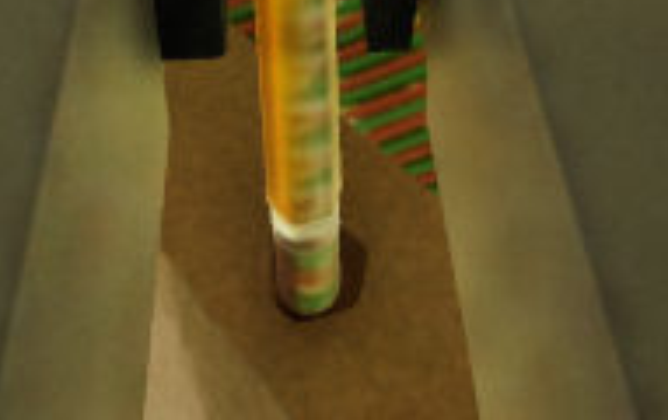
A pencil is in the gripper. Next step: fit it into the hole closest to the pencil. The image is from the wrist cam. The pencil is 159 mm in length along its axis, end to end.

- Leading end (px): (309, 288)
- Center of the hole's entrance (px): (312, 266)
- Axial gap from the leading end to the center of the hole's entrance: 2 mm
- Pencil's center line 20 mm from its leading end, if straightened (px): (302, 132)
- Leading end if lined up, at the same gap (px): (311, 253)
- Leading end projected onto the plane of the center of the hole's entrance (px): (309, 302)
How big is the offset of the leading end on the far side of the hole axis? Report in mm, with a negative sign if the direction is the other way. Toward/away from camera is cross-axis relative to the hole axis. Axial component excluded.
-4
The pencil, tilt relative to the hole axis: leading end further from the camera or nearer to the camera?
Further
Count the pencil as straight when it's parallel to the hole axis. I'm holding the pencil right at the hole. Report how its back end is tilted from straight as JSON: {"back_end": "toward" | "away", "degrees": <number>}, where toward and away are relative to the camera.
{"back_end": "toward", "degrees": 5.6}
